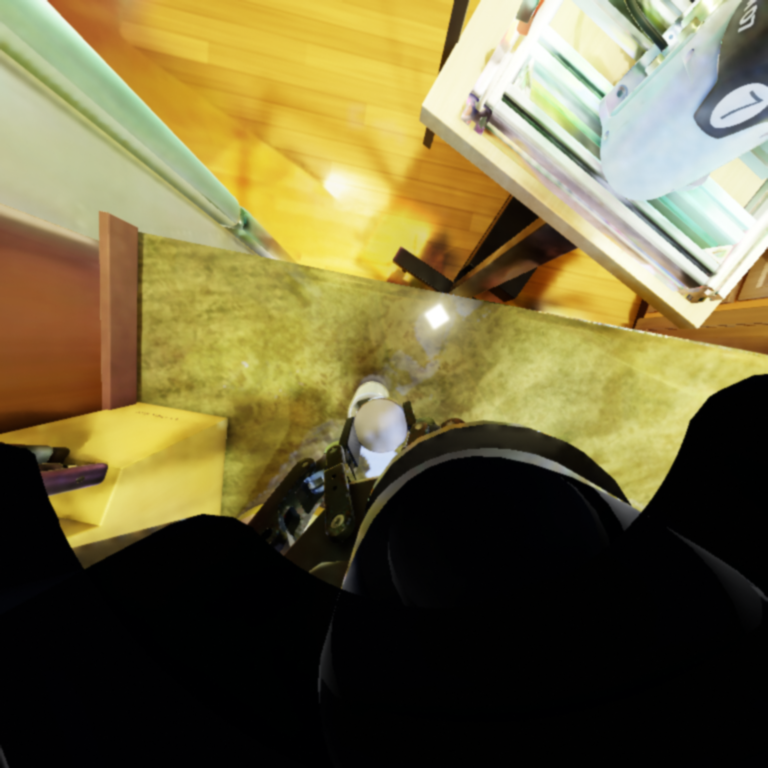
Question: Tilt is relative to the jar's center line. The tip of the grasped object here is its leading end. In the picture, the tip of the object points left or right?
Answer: right
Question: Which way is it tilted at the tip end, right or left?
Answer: right
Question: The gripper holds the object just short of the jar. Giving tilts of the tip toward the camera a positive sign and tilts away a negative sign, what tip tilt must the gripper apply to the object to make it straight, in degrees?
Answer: +8°
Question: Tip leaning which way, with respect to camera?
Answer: Away from the camera.
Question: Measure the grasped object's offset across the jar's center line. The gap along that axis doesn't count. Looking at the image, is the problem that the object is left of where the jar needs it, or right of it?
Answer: It's right of it.
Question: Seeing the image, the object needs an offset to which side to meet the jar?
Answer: The left
